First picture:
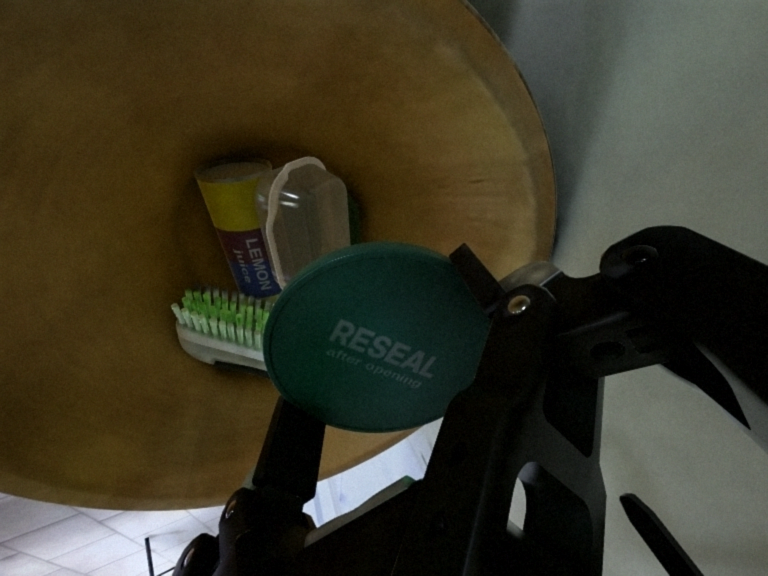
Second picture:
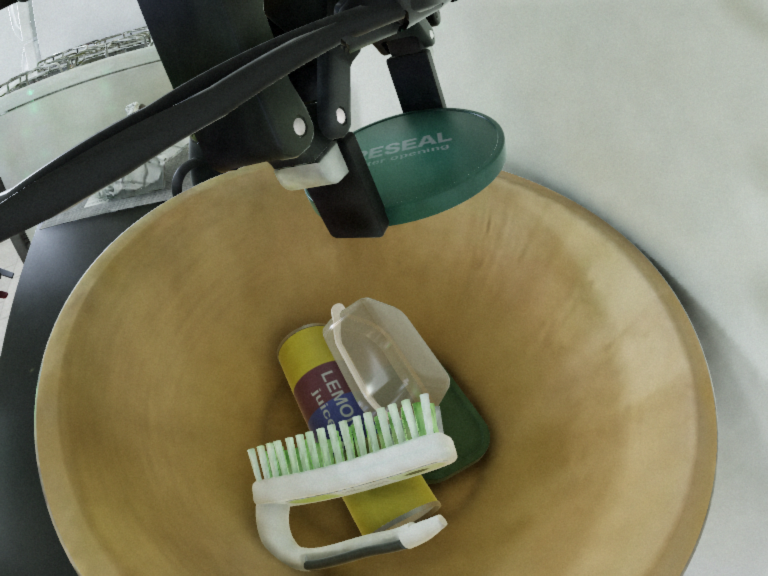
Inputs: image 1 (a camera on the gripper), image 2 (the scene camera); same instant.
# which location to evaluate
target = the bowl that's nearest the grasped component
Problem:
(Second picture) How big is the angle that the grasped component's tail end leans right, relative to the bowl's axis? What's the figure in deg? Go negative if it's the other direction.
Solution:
-20

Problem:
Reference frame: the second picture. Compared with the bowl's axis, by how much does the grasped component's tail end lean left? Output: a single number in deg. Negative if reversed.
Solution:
20

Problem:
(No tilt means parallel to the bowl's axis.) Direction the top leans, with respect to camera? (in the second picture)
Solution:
Toward the camera.

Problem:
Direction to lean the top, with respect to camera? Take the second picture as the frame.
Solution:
Away from the camera.

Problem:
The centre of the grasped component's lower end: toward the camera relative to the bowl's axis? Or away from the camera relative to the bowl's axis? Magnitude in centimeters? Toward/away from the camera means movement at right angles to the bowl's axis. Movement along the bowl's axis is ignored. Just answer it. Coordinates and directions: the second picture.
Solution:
Away, 3.73 cm

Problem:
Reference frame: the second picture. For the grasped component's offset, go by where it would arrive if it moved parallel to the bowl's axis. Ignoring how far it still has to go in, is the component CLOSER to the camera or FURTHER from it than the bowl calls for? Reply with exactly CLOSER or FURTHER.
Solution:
FURTHER

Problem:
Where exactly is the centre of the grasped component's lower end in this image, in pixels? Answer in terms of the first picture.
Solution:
[382, 346]

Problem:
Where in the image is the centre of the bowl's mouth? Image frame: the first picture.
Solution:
[317, 341]

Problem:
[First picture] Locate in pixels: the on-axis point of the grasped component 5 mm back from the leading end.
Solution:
[383, 354]

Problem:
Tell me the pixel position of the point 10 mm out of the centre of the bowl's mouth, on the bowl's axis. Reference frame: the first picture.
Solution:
[322, 354]

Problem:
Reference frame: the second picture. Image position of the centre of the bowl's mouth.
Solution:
[391, 296]

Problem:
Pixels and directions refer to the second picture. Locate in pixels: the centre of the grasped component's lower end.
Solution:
[404, 163]

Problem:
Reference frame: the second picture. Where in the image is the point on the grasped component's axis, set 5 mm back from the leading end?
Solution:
[401, 153]

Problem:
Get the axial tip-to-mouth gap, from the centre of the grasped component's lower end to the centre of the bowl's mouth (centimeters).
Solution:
4.31 cm

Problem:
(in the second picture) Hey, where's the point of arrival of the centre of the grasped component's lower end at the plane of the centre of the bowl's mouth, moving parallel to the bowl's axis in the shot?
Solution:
[397, 243]

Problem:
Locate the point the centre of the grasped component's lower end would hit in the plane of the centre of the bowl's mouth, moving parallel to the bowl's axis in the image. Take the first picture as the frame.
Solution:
[349, 285]
